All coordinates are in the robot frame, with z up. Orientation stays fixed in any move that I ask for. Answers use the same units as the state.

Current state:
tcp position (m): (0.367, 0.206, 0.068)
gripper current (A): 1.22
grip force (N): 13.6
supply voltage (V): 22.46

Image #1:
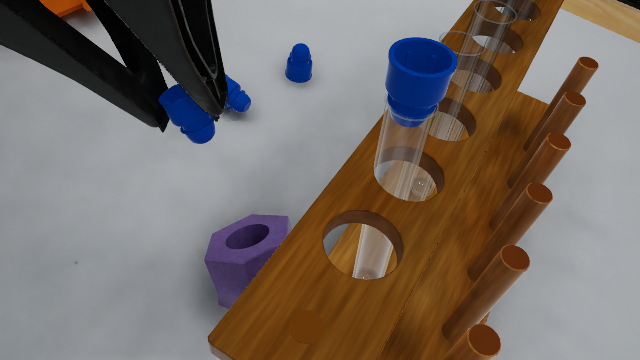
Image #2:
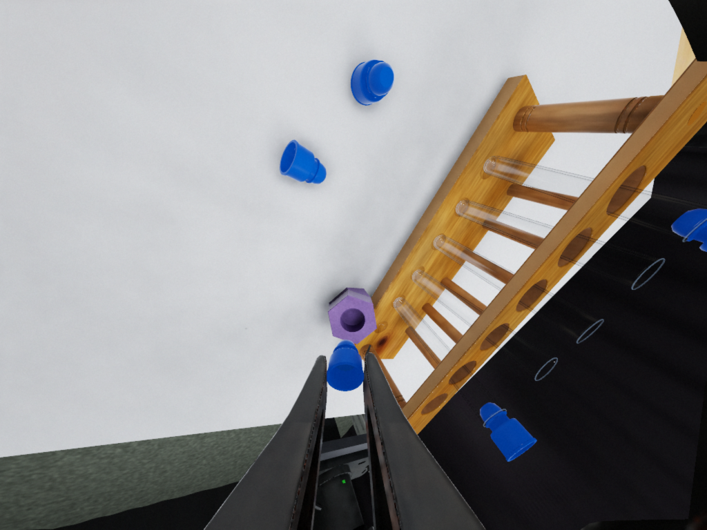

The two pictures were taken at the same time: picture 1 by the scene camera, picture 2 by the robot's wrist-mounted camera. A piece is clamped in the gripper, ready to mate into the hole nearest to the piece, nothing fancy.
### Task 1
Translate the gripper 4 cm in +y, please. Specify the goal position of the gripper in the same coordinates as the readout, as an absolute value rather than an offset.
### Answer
(0.367, 0.246, 0.068)

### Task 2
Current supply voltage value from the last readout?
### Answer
22.46 V
